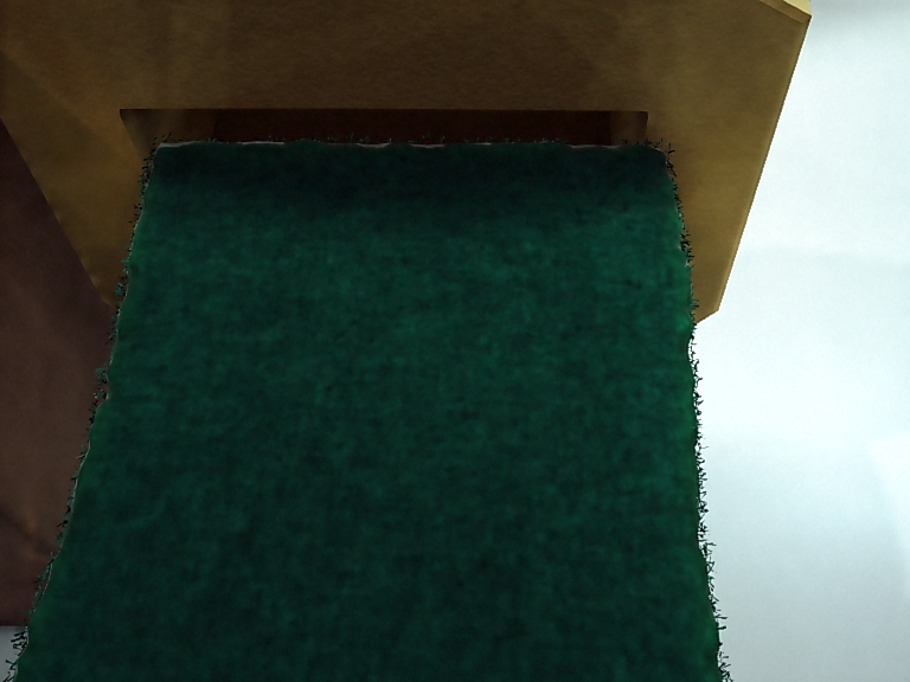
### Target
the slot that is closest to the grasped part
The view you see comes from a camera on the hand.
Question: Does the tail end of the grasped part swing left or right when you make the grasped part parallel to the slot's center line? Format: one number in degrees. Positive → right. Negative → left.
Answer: 0

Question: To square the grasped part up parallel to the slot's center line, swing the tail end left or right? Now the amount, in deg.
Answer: 0°

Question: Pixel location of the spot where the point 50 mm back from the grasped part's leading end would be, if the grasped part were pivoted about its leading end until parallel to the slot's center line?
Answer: (387, 536)

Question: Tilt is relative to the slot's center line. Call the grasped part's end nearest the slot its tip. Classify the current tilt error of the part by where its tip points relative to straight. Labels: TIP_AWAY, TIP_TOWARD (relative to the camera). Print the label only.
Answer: TIP_AWAY

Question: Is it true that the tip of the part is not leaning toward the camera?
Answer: Yes

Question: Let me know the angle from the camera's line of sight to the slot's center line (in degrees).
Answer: 49°

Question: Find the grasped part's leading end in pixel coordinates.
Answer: (414, 208)

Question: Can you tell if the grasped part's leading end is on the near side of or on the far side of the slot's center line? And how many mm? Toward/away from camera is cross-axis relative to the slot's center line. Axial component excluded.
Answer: near side, 0.5 mm

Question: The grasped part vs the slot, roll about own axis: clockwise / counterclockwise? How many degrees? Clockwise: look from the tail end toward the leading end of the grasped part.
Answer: clockwise, 1°

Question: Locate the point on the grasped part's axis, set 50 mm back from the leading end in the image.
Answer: (391, 524)

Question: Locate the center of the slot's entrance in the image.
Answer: (389, 188)

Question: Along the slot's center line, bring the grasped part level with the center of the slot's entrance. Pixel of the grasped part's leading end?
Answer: (416, 189)

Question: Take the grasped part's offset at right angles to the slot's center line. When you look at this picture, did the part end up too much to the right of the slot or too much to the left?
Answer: right

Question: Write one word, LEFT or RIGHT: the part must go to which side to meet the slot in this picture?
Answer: LEFT

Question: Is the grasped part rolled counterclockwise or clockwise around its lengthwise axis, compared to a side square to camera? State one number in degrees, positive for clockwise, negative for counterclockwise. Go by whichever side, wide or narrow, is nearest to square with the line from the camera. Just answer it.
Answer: -6

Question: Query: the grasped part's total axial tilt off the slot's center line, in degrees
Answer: 4°
